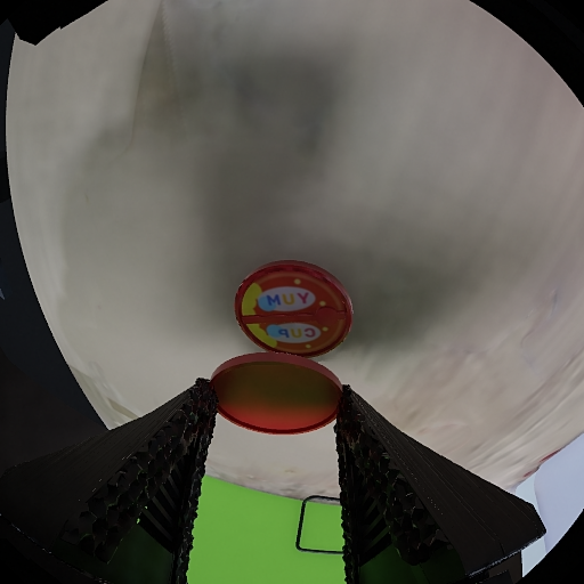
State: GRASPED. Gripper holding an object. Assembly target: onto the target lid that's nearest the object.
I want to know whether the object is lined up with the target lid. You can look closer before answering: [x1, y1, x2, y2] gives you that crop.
[170, 180, 460, 470]
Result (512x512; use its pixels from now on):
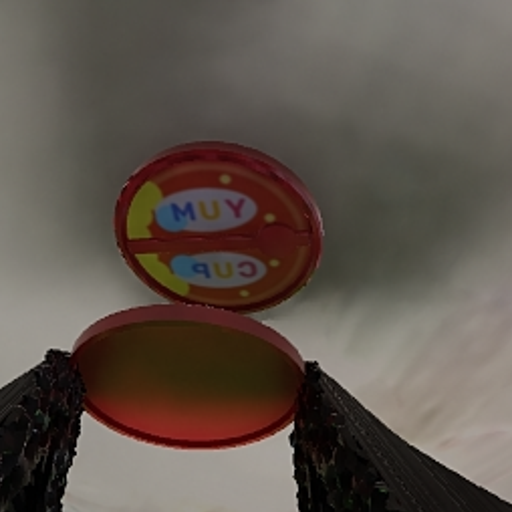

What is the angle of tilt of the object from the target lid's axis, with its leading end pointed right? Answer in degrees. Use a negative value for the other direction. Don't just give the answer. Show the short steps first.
Leading end at x=187, y=381
10 mm back along its center line: x=183, y=421
If it were straight, that would be at x=178, y=421
The difference has a component of 5.5 px right
At about 5.06 px/mm, that's 5.5 / 5.06 = 1.1 mm
Its back end leans asin(1.1 / 10) = 6° that way, so its leading end points left
Answer: -6

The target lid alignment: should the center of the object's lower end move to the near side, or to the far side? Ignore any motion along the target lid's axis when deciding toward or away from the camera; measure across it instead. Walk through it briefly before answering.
Leading end at x=187, y=381, target lid at x=215, y=245
Gap along the axis ≈ 29.0 mm
Pushed straight on, it lands at x=209, y=286
Its miss has a component of 41.2 px to the far side
Scale that way ≈ 2.98 px/mm
Offset = 41.2 / 2.98 = 13.8 mm
Answer: Near side

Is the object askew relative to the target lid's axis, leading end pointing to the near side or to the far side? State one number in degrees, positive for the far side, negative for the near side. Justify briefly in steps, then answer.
Leading end at x=187, y=381
10 mm back along its center line: x=183, y=421
If it were straight, that would be at x=178, y=421
The difference has a component of 0.6 px to the near side
At about 2.26 px/mm, that's 0.6 / 2.26 = 0.3 mm
Its back end leans asin(0.3 / 10) = 2° that way, so its leading end points to the far side
Answer: 2

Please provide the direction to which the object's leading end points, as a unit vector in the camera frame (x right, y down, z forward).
[0.04, -0.56, 0.83]
